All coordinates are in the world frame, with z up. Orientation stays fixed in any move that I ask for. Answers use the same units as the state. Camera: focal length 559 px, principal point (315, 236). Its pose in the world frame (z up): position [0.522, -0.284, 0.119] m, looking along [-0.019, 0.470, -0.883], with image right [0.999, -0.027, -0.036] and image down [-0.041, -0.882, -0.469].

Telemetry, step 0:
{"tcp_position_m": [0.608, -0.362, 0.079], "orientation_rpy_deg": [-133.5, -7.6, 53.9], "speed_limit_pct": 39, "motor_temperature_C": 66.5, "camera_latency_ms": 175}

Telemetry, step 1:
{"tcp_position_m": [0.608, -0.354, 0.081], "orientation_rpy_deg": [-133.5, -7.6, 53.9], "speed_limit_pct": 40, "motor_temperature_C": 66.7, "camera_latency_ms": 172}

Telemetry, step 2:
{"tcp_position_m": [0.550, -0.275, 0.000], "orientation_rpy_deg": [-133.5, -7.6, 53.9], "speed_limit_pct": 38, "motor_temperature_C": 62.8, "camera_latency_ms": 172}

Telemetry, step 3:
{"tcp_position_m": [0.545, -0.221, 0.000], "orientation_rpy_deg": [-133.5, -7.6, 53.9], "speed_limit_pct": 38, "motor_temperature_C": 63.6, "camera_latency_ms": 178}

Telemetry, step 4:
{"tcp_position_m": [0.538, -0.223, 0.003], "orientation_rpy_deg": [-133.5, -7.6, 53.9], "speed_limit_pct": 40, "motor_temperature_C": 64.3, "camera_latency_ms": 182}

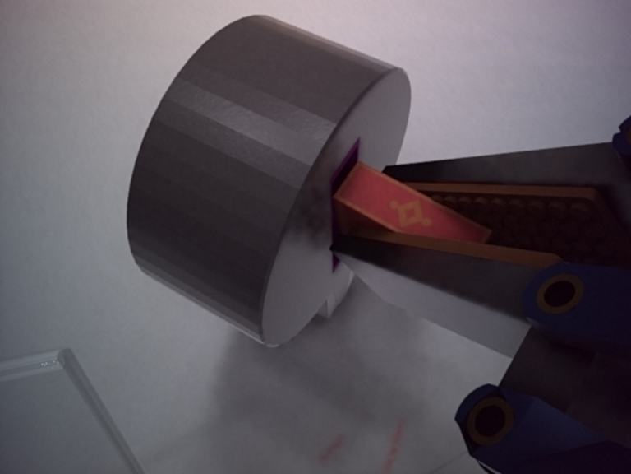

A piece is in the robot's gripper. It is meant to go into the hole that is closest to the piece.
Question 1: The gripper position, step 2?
[0.550, -0.275, 0.000]
